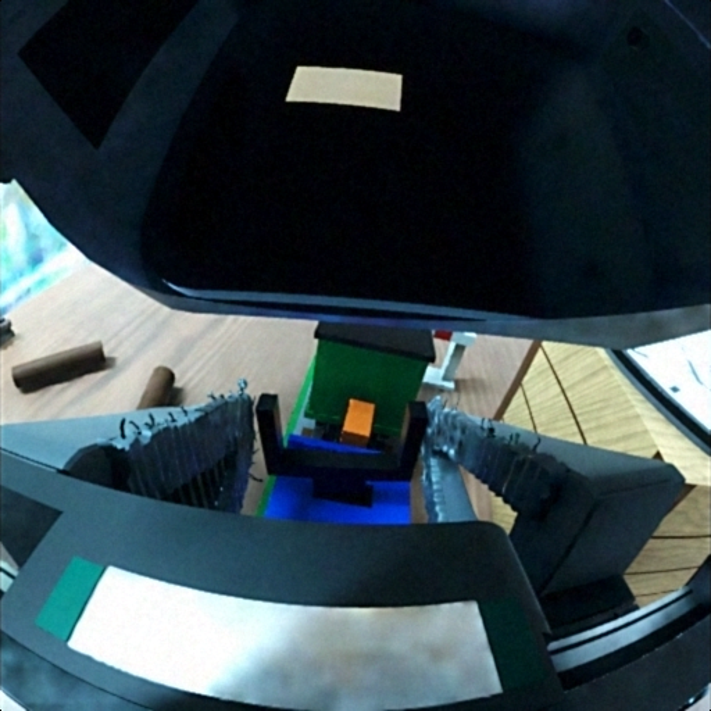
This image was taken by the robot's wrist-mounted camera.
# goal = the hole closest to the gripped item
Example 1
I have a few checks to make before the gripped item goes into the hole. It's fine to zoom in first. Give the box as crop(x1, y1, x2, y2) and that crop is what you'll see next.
crop(270, 390, 420, 540)
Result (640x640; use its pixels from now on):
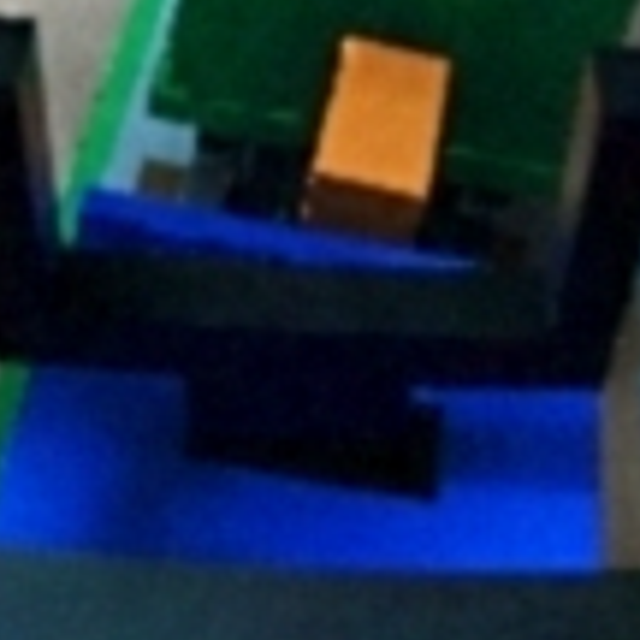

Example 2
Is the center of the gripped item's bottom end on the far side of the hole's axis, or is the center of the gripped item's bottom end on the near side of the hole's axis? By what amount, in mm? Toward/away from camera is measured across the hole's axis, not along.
Near side, 1 mm

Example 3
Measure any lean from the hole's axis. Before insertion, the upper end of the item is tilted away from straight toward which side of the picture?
Left

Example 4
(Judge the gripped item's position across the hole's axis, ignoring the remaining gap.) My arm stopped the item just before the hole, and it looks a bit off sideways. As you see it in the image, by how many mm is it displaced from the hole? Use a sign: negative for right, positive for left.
+3 mm

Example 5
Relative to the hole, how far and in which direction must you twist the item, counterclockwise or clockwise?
Twist it 5.3° clockwise.

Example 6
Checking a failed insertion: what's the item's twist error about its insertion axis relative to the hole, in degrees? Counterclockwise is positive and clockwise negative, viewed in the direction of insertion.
5.3°
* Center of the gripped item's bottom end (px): x=297, y=407
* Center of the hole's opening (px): x=318, y=431
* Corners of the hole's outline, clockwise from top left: x=214, y=369, x=433, y=411, x=426, y=493, x=197, y=450
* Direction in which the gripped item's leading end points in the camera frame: [-0.06, 0.84, 0.55]
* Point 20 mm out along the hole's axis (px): x=355, y=305
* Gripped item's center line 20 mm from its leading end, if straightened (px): x=332, y=274
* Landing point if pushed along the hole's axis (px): x=291, y=429
